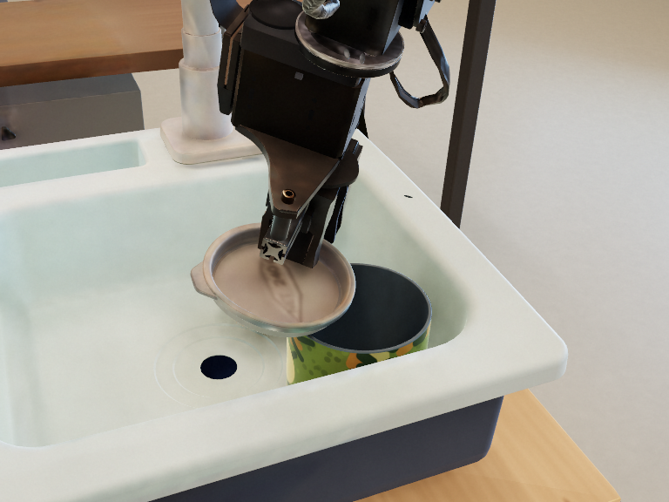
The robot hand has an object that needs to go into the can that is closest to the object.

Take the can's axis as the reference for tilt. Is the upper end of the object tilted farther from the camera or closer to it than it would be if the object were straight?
closer
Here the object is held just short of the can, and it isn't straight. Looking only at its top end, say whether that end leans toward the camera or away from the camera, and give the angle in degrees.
Toward the camera, 6°
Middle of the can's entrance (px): [359, 304]
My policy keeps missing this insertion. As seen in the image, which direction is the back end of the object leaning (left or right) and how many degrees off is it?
Right, 11 degrees
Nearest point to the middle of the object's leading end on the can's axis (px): [360, 290]
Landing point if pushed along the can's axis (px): [276, 300]
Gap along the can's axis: 7.3 mm
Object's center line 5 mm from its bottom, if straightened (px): [276, 277]
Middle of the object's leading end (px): [276, 286]
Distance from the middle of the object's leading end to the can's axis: 36.2 mm
